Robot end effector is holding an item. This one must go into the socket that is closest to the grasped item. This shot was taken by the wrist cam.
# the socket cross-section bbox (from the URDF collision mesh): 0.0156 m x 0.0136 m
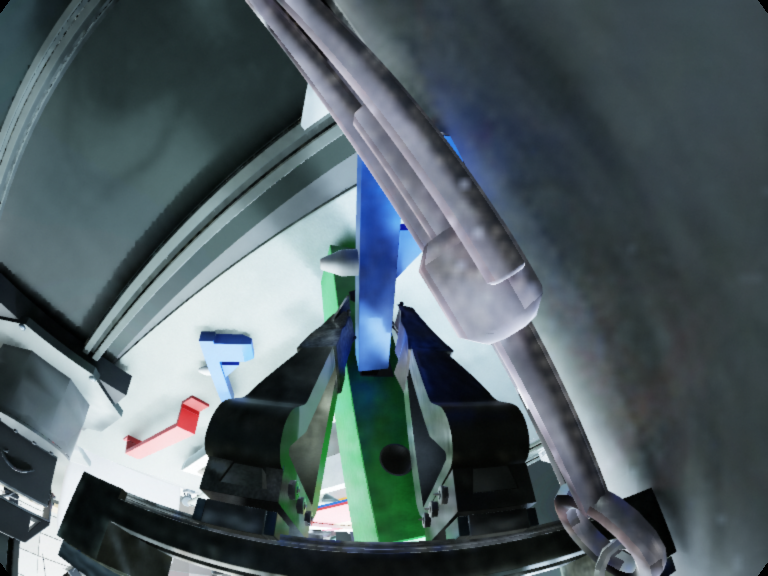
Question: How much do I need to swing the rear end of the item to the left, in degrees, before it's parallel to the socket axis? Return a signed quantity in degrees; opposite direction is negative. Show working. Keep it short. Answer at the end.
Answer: Leading end at (371, 361)
50 mm back along its center line: (375, 270)
If it were straight, that would be at (407, 280)
The difference has a component of 33.7 px to the left
At about 2.6 px/mm, that's 33.7 / 2.6 = 13.0 mm
Its rear end leans asin(13.0 / 50) = 15° that way, so its leading end points to the right
Answer: -15

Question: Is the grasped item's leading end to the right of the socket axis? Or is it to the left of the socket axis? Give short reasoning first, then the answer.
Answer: Leading end at (371, 361), socket at (374, 364)
Gap along the axis ≈ 4.8 mm
Pushed straight in, it lands at (368, 367)
Its miss has a component of 4.0 px to the left
Scale that way ≈ 2.03 px/mm
Offset = 4.0 / 2.03 = 2.0 mm
Answer: Left

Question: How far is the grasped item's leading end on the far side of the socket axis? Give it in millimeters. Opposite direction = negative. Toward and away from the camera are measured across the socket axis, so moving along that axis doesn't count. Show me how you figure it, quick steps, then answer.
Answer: Leading end at (371, 361), socket at (374, 364)
Gap along the axis ≈ 4.8 mm
Pushed straight in, it lands at (368, 367)
Its miss has a component of 4.9 px nearer to the camera
Scale that way ≈ 1.52 px/mm
Offset = 4.9 / 1.52 = 3.2 mm
Answer: -3.2

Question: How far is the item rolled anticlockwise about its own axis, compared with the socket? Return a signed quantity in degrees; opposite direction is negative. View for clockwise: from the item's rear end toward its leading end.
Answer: -2
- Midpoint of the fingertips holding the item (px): (373, 316)
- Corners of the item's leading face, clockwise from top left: (355, 353), (383, 351), (388, 368), (358, 371)
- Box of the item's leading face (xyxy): [355, 351, 388, 371]
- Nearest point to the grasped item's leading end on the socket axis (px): (377, 358)
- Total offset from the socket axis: 3.8 mm
